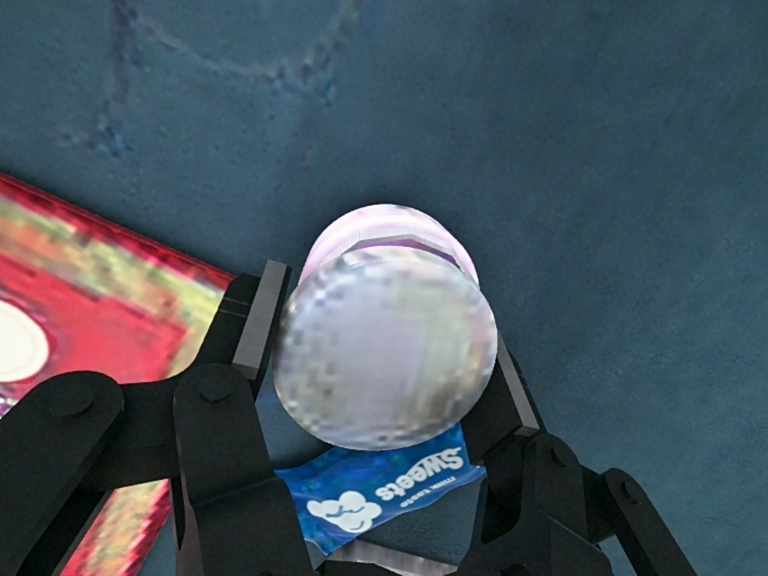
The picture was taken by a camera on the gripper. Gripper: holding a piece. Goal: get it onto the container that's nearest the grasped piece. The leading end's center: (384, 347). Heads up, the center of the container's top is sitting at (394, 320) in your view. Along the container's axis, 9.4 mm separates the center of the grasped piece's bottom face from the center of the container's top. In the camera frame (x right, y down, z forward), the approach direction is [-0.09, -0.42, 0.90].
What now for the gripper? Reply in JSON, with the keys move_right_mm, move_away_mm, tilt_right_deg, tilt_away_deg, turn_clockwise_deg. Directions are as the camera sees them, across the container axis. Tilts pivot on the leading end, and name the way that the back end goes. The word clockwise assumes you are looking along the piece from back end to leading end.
{"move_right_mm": 4.6, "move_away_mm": -2.4, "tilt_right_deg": -4, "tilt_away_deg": 0, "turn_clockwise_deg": 0}
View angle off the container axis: 31 degrees
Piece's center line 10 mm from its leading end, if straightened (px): (387, 368)
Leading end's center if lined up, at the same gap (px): (398, 336)
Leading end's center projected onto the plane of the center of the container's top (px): (381, 329)
